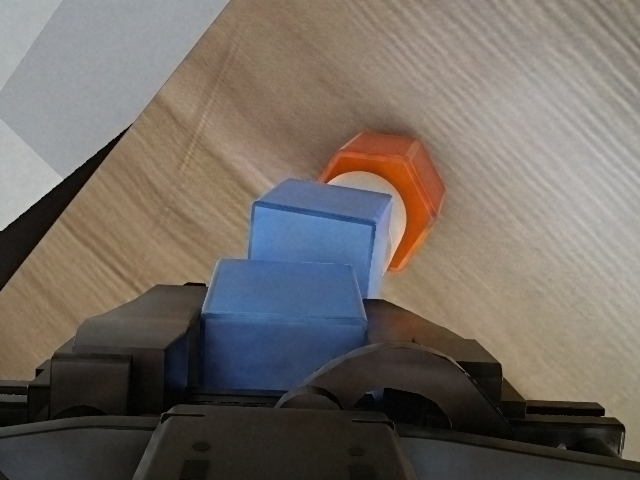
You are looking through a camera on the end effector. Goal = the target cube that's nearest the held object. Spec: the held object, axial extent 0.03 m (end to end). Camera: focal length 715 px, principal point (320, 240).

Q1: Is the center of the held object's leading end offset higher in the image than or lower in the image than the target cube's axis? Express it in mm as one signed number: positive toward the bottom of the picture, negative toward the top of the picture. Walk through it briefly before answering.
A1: Leading end at (282, 323), target cube at (307, 269)
Gap along the axis ≈ 15.1 mm
Pushed straight on, it lands at (299, 298)
Its miss has a component of 30.3 px toward the bottom of the picture
Scale that way ≈ 4.02 px/mm
Offset = 30.3 / 4.02 = 7.5 mm
Final answer: 7.5
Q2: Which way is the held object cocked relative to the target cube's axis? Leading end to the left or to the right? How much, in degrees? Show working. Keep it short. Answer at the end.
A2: Leading end at (282, 323)
20 mm back along its center line: (280, 366)
If it were straight, that would be at (253, 364)
The difference has a component of 26.8 px to the right
At about 5.09 px/mm, that's 26.8 / 5.09 = 5.3 mm
Its tail end leans asin(5.3 / 20) = 15° that way, so its leading end points to the left
Final answer: 15 degrees left
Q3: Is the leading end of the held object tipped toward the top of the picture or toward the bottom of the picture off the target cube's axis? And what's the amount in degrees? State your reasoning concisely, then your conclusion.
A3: Leading end at (282, 323)
20 mm back along its center line: (280, 366)
If it were straight, that would be at (253, 364)
The difference has a component of 0.5 px toward the bottom of the picture
At about 4.79 px/mm, that's 0.5 / 4.79 = 0.1 mm
Its tail end leans asin(0.1 / 20) = 0° that way
Final answer: 0 degrees
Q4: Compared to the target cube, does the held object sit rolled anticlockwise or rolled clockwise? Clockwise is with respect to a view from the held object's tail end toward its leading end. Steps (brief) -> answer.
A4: Across its leading end, its midline runs from (214, 320) to (349, 326)
Matched to the target cube, that would run from (214, 317) to (348, 329)
So it's rolled about 3° anticlockwise
Final answer: Anticlockwise
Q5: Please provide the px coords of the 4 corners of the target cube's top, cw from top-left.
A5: (250, 200), (378, 221), (362, 336), (241, 312)
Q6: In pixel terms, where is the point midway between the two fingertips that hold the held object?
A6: (281, 347)
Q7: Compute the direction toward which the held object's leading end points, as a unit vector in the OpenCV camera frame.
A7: [-0.04, -0.29, 0.96]
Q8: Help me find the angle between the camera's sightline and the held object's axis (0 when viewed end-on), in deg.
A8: 24
